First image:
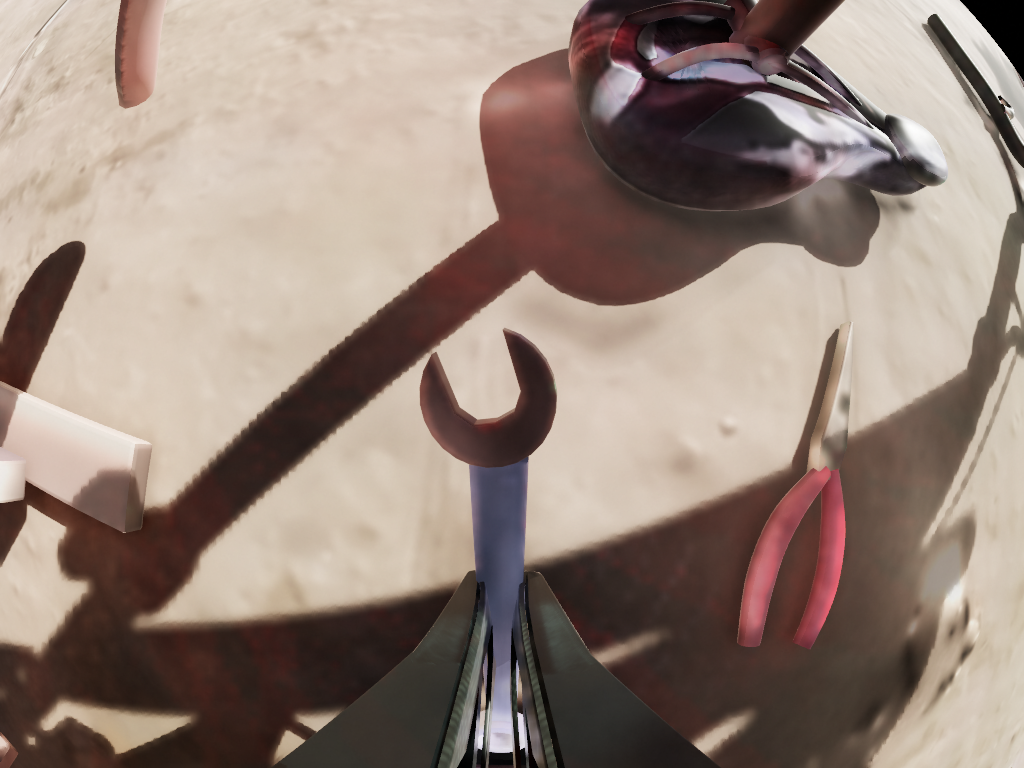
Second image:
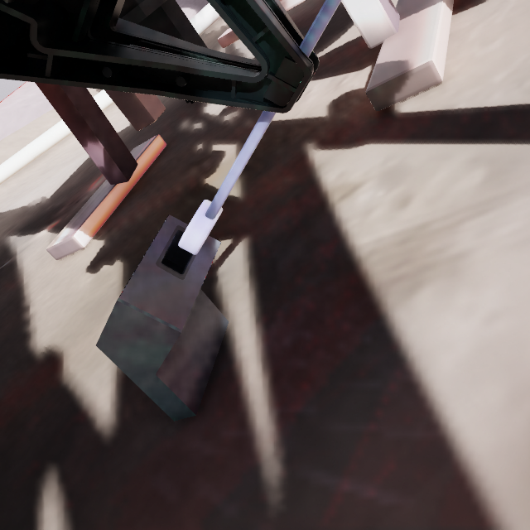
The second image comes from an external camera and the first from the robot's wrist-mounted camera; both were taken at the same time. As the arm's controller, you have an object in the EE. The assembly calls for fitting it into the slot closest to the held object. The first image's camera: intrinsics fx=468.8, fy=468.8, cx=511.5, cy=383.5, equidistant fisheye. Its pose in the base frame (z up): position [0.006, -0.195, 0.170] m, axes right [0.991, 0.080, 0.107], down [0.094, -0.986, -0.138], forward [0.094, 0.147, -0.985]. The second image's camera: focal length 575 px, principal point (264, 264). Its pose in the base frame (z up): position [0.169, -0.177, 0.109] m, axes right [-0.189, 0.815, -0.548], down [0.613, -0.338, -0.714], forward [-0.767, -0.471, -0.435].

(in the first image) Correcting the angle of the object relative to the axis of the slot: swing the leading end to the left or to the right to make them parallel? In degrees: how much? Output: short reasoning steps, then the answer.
Leading end at (500, 744)
50 mm back along its center line: (497, 653)
If it were straight, that would be at (523, 656)
The difference has a component of 25.5 px to the left
At about 4.36 px/mm, that's 25.5 / 4.36 = 5.8 mm
Its back end leans asin(5.8 / 50) = 7° that way, so its leading end points to the right
Answer: left, 7 degrees
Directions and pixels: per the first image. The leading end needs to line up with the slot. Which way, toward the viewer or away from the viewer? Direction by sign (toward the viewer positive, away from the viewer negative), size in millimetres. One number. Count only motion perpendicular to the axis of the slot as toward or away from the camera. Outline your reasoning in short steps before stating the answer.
The first image: leading end at (500, 744), slot at (499, 753)
The second image: leading end at (189, 247), slot at (180, 251)
Let g be the gap along the axis, d the offset away from the first image's camera, and s the offset to the right in the first image
s ≈ -0.5 mm
In the first image it looks 3.1 mm out along the axis: 0.42 g + 0.91 d = 3.1
In the second image it looks 2.6 mm out along the axis: 0.75 g - 0.16 d - 0.65 s = 2.6
Solving: g = 3.4 mm, d = 1.8 mm
Answer: 1.8
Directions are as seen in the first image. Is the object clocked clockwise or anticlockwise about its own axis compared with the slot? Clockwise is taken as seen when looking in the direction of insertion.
clockwise
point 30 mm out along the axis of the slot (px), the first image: (511, 710)
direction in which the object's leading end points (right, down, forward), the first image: [0.00, 0.94, 0.34]
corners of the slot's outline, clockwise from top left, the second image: (178, 229), (199, 240), (183, 275), (159, 262)
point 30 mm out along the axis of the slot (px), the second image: (215, 186)
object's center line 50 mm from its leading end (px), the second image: (260, 122)
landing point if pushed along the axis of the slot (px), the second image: (185, 253)
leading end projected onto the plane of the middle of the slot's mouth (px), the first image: (499, 748)
